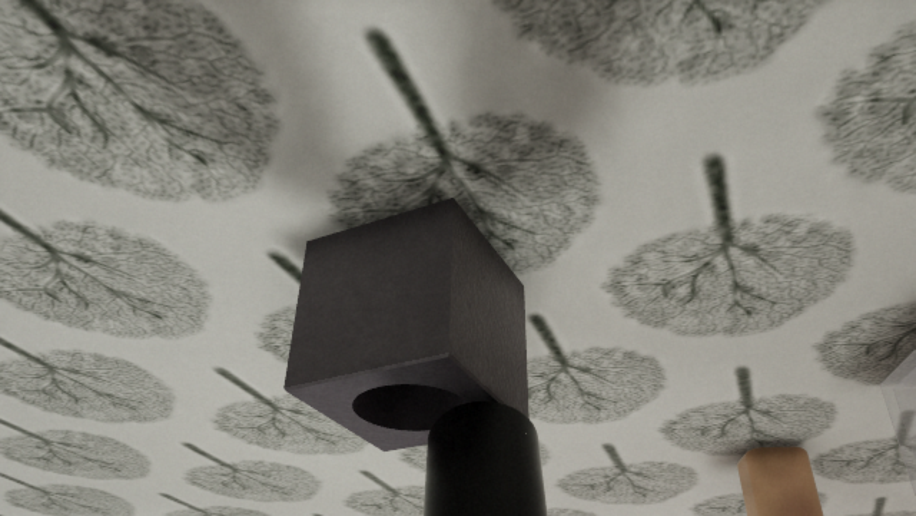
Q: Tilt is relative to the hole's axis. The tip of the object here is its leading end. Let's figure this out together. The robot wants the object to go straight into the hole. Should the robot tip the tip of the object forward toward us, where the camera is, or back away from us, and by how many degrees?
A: Forward toward us, 25 degrees.
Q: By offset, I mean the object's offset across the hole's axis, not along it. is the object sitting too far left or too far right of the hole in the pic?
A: too far right
